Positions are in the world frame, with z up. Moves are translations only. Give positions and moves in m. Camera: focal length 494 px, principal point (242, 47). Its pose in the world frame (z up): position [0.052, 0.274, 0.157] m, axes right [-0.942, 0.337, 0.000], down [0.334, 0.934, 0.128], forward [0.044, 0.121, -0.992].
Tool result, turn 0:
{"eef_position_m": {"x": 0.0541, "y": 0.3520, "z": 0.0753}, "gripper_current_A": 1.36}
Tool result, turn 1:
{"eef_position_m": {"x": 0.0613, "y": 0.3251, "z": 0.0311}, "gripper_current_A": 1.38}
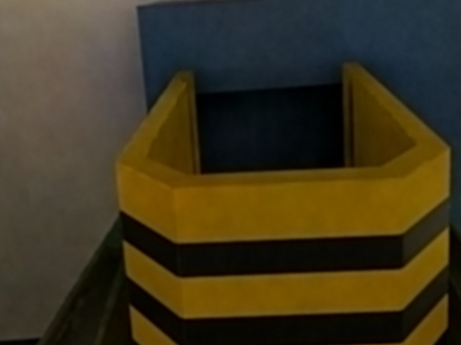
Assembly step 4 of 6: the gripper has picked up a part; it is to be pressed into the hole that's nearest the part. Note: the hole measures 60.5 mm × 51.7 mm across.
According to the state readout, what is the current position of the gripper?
{"x": 0.0613, "y": 0.3251, "z": 0.0311}
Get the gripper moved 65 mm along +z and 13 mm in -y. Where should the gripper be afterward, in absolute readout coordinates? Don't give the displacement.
{"x": 0.0613, "y": 0.3121, "z": 0.0961}
